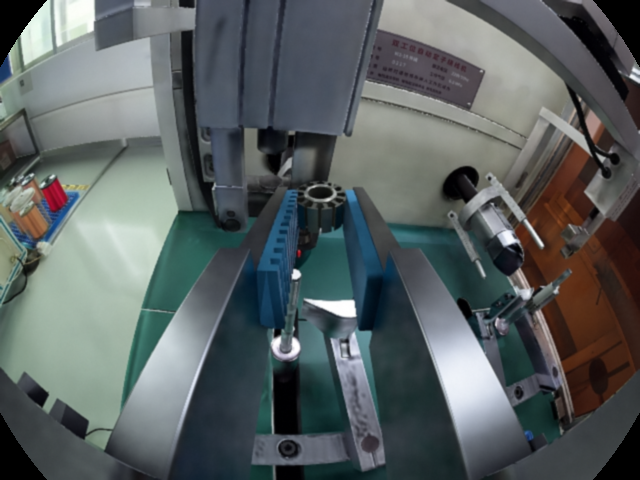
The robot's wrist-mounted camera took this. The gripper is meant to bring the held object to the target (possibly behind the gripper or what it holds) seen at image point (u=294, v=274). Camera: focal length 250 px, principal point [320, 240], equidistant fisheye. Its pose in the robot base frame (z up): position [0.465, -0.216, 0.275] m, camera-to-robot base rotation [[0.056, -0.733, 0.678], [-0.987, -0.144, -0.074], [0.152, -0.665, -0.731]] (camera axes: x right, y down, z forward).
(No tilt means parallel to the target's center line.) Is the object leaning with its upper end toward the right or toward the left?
Its upper end is leaning toward the left.

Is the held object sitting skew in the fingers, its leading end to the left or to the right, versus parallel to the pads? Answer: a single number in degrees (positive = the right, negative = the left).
0

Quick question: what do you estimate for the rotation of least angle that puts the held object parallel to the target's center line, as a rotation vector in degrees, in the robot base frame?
[9, -4, 0]

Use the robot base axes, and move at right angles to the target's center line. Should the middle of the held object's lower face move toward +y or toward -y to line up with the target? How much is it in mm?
+y, 6.4 mm

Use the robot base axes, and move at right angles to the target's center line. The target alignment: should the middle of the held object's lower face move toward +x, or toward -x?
+x

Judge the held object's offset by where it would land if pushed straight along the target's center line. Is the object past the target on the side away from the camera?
No

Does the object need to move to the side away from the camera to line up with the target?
Yes

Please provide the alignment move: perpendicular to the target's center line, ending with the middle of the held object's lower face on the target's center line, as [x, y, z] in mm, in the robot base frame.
[3.1, 6.4, 0.0]

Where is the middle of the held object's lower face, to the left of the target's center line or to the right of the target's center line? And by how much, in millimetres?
Right, 6.5 mm

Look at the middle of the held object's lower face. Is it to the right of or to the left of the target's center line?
Right

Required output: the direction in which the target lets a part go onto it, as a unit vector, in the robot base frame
[0.00, 0.00, -1.00]
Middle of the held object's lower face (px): [320, 219]
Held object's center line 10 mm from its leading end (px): [320, 195]
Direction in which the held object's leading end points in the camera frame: [0.00, 0.73, 0.68]
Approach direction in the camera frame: [-0.15, 0.67, 0.73]
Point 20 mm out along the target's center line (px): [298, 247]
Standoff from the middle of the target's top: 40.8 mm
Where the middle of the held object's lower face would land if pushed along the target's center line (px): [307, 281]
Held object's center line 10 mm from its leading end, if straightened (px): [324, 197]
